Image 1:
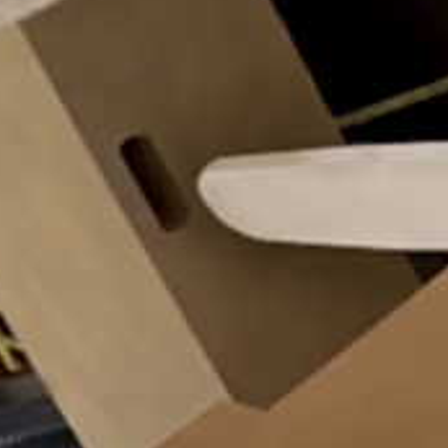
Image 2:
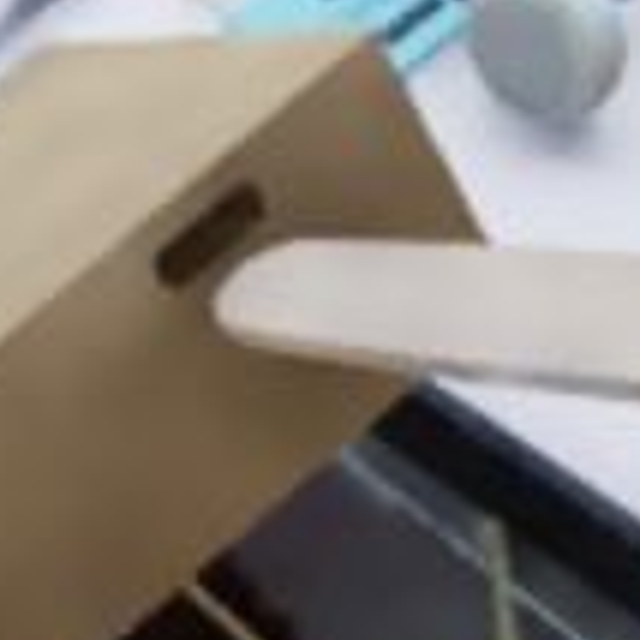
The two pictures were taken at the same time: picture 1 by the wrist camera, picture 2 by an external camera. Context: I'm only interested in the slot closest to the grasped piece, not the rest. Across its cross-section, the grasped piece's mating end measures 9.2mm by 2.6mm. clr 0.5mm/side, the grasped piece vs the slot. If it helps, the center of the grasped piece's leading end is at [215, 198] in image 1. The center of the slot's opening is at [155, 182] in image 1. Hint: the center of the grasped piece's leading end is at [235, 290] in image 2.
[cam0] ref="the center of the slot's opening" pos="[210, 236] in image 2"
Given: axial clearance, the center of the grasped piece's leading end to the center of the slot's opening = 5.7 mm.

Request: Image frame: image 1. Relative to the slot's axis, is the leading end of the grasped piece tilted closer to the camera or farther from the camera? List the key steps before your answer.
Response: If it were straight, the grasped piece would be seen about 30° from end-on
It's seen about 27° from end-on
Its tail end leans 30 - 27 = 3° closer to the camera, so its leading end points farther from the camera
Answer: Farther

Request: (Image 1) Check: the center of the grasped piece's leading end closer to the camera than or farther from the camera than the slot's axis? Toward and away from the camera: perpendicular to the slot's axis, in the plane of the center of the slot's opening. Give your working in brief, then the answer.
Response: Image 1: leading end at [215, 198], slot at [155, 182]
Image 2: leading end at [235, 290], slot at [210, 236]
Let g be the gap along the axis, d the offset away from image 1's camera, and s the offset downward in image 1
s ≈ 1.8 mm
In image 1 it looks 5.4 mm out along the axis: 0.46 g + 0.89 d - 0.01 s = 5.4
In image 2 it looks 3.5 mm across the axis (down is positive): 0.96 d + 0.26 s = 3.5
Solving: g = 5.7 mm, d = 3.2 mm
Answer: Farther

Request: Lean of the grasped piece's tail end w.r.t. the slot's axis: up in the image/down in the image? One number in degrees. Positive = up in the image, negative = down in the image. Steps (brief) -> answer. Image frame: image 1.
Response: Leading end at [215, 198]
30 mm back along its center line: [402, 194]
If it were straight, that would be at [419, 186]
The difference has a component of 6.6 px down in the image
At about 13.6 px/mm, that's 6.6 / 13.6 = 0.5 mm
Its tail end leans asin(0.5 / 30) = 1° that way, so its leading end points up in the image
Answer: -1

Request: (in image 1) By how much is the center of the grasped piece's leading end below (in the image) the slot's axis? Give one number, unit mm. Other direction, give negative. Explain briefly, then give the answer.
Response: Leading end at [215, 198], slot at [155, 182]
Gap along the axis ≈ 5.7 mm
Pushed straight in, it lands at [185, 199]
Its miss has a component of 18.7 px down in the image
Scale that way ≈ 10.47 px/mm
Offset = 18.7 / 10.47 = 1.8 mm
Answer: 1.8

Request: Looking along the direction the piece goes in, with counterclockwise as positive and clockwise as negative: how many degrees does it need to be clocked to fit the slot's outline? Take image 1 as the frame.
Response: -9°

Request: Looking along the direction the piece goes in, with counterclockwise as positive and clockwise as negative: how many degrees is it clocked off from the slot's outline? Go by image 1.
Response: 9°
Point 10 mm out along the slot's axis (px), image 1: [207, 179]
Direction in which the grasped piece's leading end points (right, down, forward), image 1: [-0.47, 0.19, 0.86]
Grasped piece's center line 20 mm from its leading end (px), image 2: [416, 305]
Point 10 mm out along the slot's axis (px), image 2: [291, 247]
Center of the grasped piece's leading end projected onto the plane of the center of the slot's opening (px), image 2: [191, 282]

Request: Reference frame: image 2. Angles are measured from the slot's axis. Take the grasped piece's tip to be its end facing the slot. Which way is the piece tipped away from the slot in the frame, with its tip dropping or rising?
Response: dropping
